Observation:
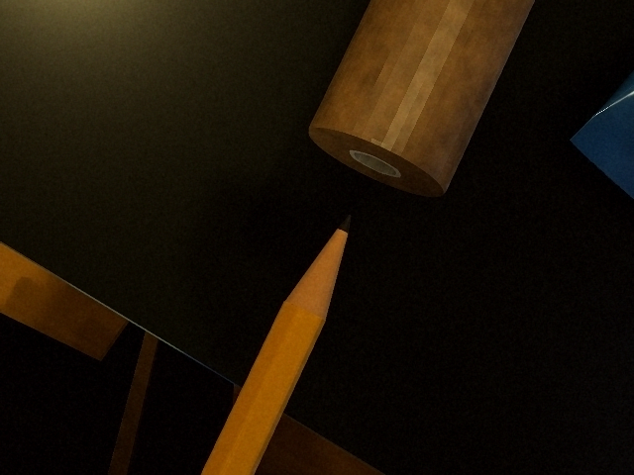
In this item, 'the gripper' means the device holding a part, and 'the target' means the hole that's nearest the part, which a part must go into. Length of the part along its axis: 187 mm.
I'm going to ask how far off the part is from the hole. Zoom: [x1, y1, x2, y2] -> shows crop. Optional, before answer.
[230, 120, 530, 420]
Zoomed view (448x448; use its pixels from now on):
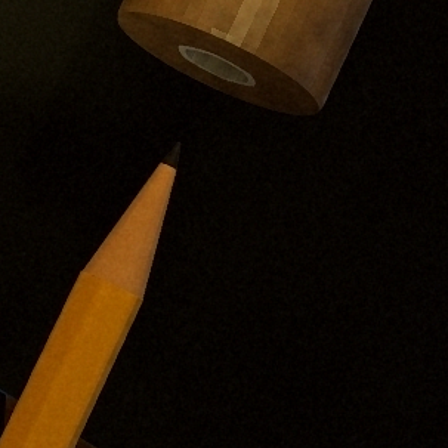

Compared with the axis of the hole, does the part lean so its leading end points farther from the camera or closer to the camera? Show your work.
If it were straight, the part would be seen about 83° from end-on
It's seen about 78° from end-on
Its tail end leans 83 - 78 = 5° closer to the camera, so its leading end points farther from the camera
Answer: farther

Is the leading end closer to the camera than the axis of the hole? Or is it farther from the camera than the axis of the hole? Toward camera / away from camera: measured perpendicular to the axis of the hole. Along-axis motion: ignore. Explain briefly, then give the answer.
Leading end at [179, 142], hole at [216, 66]
Gap along the axis ≈ 10.2 mm
Pushed straight in, it lands at [219, 58]
Its miss has a component of 8.2 px closer to the camera
Scale that way ≈ 2.0 px/mm
Offset = 8.2 / 2.0 = 4.1 mm
Answer: closer
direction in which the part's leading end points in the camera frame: [0.43, -0.89, 0.16]
